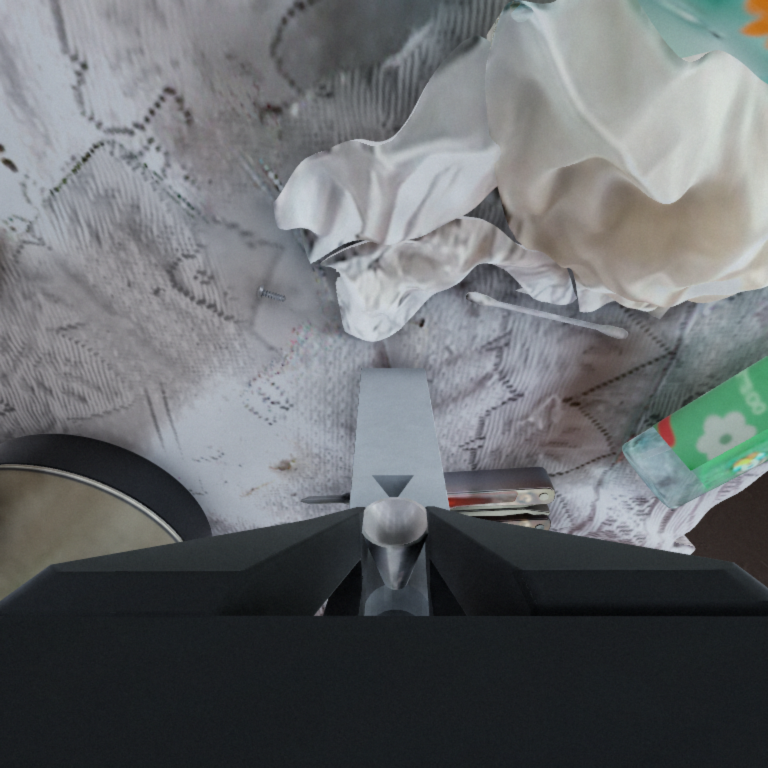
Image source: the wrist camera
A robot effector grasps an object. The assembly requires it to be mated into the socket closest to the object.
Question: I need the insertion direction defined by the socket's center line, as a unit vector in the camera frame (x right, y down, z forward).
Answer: [0.00, 0.86, 0.51]
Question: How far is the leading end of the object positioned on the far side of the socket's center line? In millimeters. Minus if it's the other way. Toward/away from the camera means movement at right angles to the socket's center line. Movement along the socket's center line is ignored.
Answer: 5.4
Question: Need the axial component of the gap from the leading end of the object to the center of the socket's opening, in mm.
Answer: 4.6
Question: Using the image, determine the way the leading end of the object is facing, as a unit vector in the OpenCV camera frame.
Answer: [0.01, 0.91, 0.43]
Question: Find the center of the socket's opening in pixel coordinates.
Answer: [397, 614]
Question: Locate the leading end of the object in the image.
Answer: [395, 580]
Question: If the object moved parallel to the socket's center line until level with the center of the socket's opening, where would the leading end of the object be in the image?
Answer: [395, 592]
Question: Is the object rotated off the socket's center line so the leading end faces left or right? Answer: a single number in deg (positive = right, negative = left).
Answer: 0.8
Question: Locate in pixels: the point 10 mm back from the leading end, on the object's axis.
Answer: [396, 549]
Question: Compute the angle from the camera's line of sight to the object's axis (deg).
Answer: 40.4
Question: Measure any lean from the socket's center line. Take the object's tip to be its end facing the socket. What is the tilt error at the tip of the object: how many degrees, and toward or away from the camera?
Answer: 5.7° toward the camera
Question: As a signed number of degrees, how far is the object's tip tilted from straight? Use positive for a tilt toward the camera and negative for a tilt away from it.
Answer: +5.7°
